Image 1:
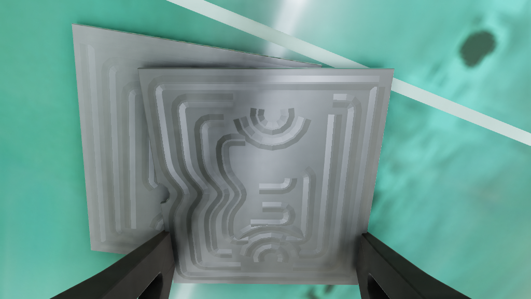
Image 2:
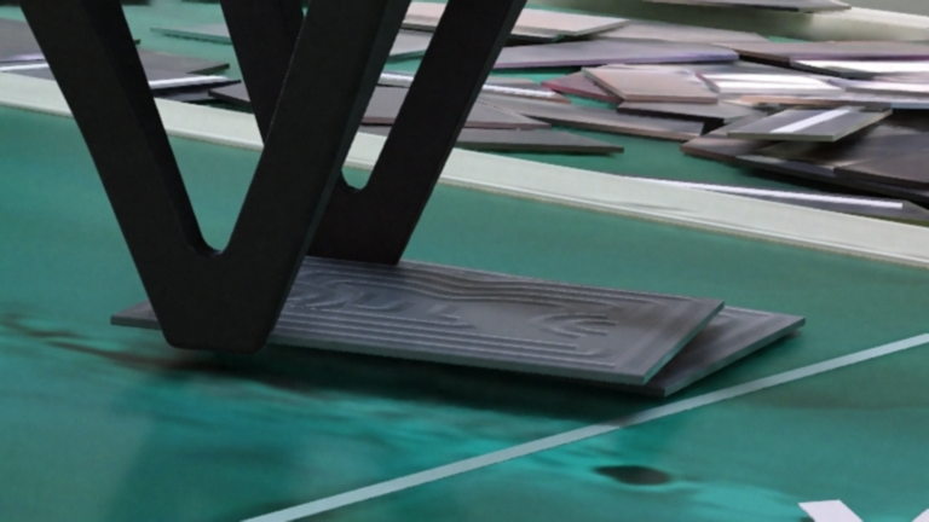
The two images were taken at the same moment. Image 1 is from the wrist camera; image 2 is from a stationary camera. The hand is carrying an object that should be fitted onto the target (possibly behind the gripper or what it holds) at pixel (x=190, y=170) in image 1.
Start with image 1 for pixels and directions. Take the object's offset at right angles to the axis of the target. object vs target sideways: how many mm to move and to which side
25.3 mm, left
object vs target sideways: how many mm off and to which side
25.3 mm, right
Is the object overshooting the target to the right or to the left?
right
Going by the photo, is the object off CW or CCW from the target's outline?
It's off 9° CCW.
